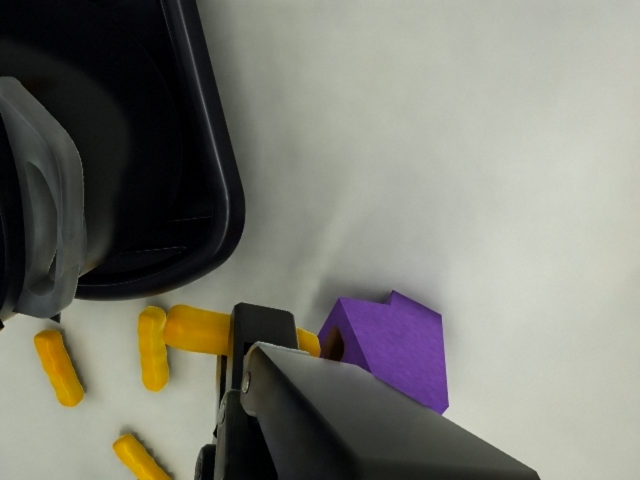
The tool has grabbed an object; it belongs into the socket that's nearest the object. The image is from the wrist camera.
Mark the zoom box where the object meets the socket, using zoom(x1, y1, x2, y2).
zoom(160, 250, 380, 470)
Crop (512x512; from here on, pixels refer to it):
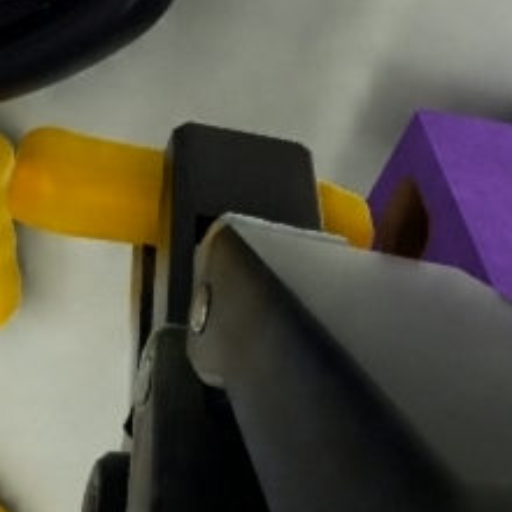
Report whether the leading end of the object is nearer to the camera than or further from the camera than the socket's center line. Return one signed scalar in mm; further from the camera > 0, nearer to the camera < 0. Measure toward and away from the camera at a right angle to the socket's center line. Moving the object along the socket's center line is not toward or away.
-6.1
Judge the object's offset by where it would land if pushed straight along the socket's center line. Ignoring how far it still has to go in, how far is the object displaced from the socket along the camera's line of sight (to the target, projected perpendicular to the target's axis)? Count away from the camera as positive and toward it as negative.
-6.1 mm
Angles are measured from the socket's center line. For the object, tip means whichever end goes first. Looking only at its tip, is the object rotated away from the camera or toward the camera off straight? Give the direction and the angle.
Toward the camera, 5°
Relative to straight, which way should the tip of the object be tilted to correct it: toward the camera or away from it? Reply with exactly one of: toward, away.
away
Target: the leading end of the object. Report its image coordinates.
(364, 239)
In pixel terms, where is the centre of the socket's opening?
(403, 230)
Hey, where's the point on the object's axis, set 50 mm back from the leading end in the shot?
(40, 176)
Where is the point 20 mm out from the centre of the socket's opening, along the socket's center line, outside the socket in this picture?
(294, 218)
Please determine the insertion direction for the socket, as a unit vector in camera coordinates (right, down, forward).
[0.88, 0.21, 0.42]
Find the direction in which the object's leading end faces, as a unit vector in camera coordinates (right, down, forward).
[0.91, 0.27, 0.33]
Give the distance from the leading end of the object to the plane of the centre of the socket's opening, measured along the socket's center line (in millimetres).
10.3 mm
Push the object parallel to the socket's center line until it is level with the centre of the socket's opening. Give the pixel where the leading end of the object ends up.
(420, 245)
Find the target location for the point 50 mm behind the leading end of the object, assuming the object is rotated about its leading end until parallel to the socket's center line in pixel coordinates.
(37, 205)
